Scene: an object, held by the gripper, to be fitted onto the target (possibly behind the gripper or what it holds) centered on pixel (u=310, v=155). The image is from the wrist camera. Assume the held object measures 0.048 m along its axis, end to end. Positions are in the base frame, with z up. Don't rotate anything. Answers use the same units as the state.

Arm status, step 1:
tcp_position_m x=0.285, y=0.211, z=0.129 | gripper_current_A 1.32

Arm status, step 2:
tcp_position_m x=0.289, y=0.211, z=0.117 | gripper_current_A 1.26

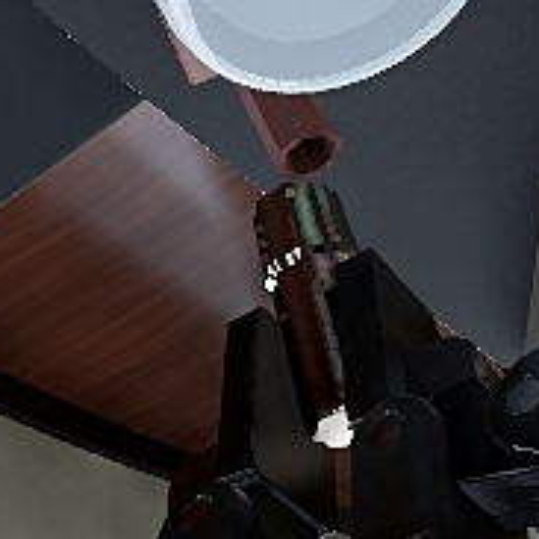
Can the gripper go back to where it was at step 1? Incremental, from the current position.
x=-0.004, y=0.000, z=0.012
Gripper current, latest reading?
1.26 A
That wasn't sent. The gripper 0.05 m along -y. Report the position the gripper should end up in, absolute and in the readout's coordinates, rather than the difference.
x=0.289, y=0.161, z=0.117
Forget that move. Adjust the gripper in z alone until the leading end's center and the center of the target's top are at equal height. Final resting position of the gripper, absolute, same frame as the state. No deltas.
x=0.289, y=0.211, z=0.112
